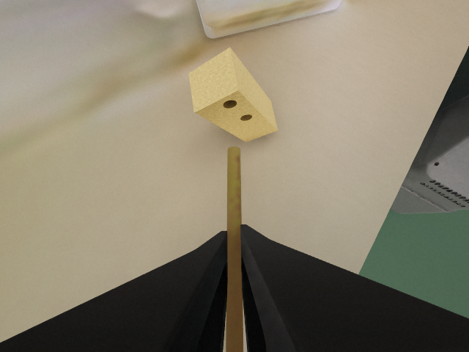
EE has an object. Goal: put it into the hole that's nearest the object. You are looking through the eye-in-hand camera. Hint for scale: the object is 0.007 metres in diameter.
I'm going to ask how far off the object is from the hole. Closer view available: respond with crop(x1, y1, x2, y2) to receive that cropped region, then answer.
crop(150, 70, 300, 220)
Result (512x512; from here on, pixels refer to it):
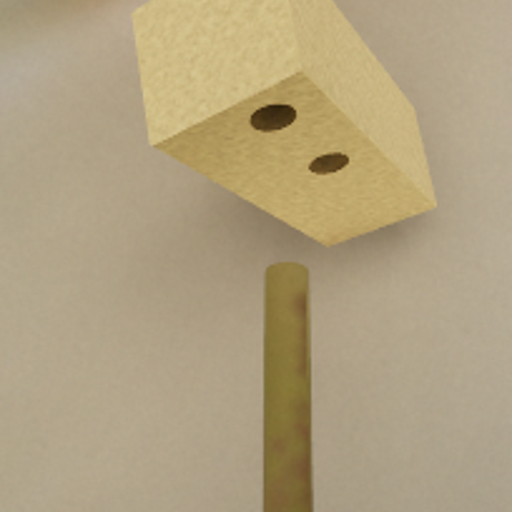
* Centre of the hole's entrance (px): (273, 118)
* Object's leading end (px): (286, 271)
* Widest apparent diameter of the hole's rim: 48 px
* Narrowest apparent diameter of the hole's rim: 26 px
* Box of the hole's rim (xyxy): [249, 103, 296, 131]
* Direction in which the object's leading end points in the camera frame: [0.00, -0.95, 0.30]
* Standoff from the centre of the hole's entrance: 30 mm
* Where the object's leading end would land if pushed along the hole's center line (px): (256, 101)
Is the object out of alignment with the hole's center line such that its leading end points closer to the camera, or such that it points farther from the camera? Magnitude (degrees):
Farther, 6 degrees
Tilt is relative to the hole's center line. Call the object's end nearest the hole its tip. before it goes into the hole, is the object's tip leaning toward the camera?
no
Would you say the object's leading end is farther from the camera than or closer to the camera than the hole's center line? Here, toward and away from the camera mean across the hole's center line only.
Closer
